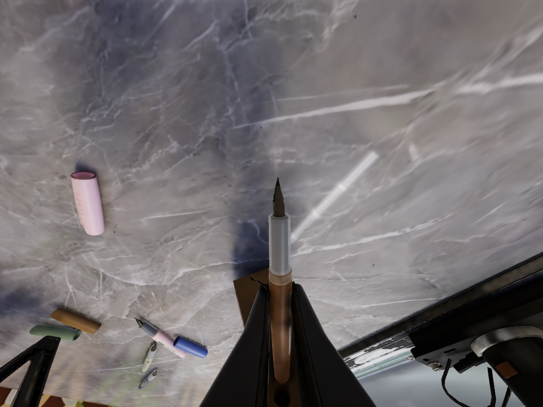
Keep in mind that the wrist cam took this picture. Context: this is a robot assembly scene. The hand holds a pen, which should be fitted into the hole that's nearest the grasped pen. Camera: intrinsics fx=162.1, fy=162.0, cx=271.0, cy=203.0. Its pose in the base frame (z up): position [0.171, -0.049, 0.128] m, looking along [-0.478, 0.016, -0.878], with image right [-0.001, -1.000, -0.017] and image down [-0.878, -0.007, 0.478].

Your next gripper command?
Swing the pen's back end 12° toward the bottom of the picture, pivoting on its leading end. Move the pen 7.2 mm toward the bottom of the picture. Then push it straight in.
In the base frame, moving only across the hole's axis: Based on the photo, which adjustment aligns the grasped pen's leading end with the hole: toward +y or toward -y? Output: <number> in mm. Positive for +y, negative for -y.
0.1
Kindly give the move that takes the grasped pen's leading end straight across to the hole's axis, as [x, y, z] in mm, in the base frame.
[0.0, 0.1, 7.2]
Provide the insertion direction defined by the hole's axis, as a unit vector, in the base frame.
[-1.00, -0.02, 0.00]
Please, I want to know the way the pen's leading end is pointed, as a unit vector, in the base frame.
[-0.98, -0.03, 0.21]
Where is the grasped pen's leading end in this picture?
(281, 375)
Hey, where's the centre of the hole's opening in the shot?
(282, 393)
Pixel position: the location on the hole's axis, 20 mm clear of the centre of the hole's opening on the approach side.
(282, 381)
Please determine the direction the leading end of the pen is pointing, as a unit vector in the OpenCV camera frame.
[0.03, 0.96, 0.28]
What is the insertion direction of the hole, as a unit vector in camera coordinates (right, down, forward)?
[0.02, 0.88, 0.48]
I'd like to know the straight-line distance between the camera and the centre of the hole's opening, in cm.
15.3 cm
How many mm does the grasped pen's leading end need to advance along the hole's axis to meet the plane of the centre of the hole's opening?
Can't tell exactly from nearly end-on: probably 0 to 11 mm. A look from the side would help.
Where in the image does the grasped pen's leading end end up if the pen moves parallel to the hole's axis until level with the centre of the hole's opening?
(281, 376)
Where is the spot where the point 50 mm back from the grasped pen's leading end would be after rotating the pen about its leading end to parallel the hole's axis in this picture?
(282, 337)
